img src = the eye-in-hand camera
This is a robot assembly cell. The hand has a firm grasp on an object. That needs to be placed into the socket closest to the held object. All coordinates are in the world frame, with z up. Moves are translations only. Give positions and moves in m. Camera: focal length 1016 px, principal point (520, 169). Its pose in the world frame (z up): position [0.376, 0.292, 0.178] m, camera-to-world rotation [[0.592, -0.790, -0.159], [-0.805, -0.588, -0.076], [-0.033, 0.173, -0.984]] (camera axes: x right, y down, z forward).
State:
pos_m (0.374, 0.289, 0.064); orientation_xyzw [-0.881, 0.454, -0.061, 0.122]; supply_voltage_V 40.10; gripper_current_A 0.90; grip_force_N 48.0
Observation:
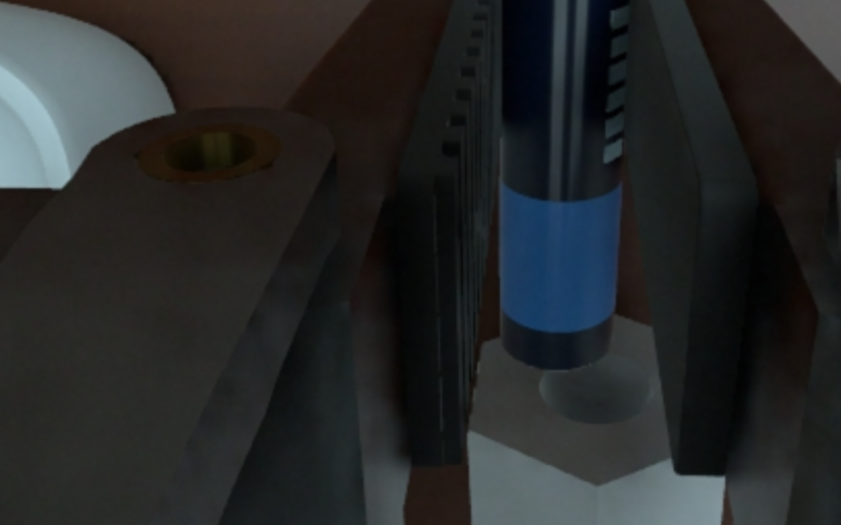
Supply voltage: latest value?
40.10 V

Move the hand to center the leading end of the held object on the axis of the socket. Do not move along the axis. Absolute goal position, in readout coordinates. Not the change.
(0.379, 0.286, 0.058)
